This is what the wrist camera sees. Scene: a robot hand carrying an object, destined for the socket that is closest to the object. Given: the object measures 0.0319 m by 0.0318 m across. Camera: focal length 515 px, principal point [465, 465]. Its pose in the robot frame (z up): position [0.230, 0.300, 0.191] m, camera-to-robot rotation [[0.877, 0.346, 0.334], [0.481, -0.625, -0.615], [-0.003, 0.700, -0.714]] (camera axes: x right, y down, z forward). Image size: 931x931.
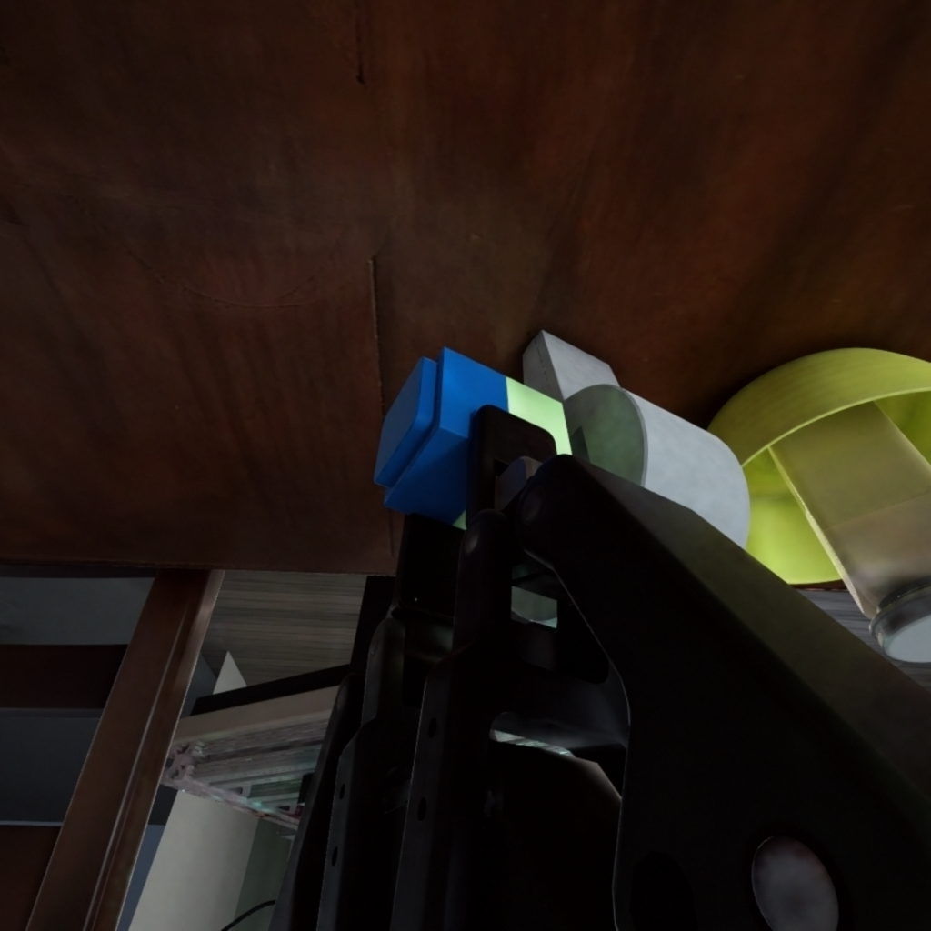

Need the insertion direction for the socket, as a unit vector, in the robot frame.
[1.00, 0.00, 0.00]
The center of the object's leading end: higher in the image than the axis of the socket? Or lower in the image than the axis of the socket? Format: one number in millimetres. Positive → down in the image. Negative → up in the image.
-3.4
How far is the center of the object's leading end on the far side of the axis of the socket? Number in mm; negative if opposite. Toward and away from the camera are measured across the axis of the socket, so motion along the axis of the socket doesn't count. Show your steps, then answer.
Leading end at [535, 475], socket at [556, 496]
Gap along the axis ≈ 10.5 mm
Pushed straight in, it lands at [564, 487]
Its miss has a component of 4.8 px toward the camera
Scale that way ≈ 1.74 px/mm
Offset = 4.8 / 1.74 = 2.8 mm
So: -2.8
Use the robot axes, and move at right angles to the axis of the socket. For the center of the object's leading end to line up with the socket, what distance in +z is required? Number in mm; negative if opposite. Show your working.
Move down in the image ≈ 3.4 mm, along [0.00, -0.77, 0.64]
Move away from the camera ≈ 2.8 mm, along [0.00, -0.64, -0.77]
z: 3.4 × 0.64 + 2.8 × -0.77 = 0.0 mm
So: 0.0
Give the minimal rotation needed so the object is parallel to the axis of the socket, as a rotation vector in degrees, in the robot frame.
[0, -1, 1]
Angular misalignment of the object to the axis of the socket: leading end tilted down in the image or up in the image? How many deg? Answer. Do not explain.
0°
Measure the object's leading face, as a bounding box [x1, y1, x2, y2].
[502, 402, 578, 549]
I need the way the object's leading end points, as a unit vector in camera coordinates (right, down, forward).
[0.87, 0.34, 0.35]
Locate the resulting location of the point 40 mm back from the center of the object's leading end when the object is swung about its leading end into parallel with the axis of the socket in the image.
[407, 423]
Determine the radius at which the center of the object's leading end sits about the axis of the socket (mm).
4.4 mm
